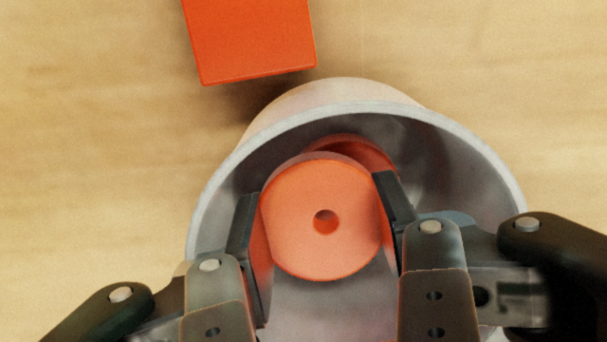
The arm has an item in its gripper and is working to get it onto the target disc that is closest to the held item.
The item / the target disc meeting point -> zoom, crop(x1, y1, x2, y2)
crop(200, 72, 470, 342)
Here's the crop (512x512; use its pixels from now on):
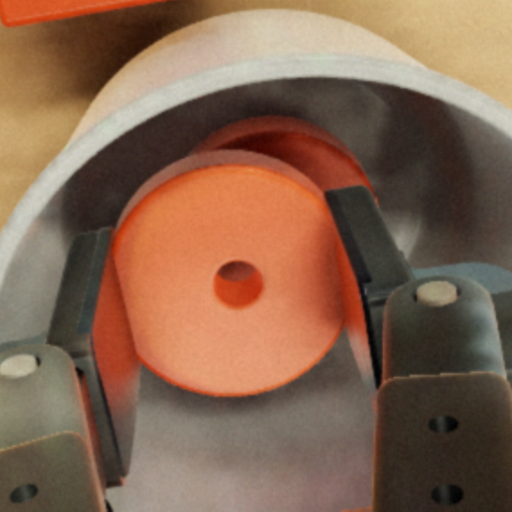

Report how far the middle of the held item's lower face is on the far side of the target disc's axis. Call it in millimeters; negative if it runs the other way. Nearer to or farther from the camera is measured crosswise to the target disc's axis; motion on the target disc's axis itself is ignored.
-3.4

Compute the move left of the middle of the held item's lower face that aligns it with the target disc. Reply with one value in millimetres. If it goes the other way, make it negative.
-8.1

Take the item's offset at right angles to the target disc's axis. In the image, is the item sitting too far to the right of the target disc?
No

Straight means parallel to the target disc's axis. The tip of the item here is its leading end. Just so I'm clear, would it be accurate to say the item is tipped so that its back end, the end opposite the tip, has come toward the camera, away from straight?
Yes

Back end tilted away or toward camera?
toward

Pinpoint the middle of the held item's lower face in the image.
[228, 262]

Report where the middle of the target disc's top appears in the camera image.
[273, 235]

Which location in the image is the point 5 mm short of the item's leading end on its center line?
[229, 273]

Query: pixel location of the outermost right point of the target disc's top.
[382, 217]

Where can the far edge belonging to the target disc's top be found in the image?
[288, 330]

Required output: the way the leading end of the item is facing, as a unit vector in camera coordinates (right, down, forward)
[0.00, -0.29, 0.96]

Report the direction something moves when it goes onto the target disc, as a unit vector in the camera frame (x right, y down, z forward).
[-0.02, -0.37, 0.93]

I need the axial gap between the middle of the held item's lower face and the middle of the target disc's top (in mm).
14.2 mm

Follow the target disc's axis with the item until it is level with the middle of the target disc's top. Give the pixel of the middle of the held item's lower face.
[224, 225]
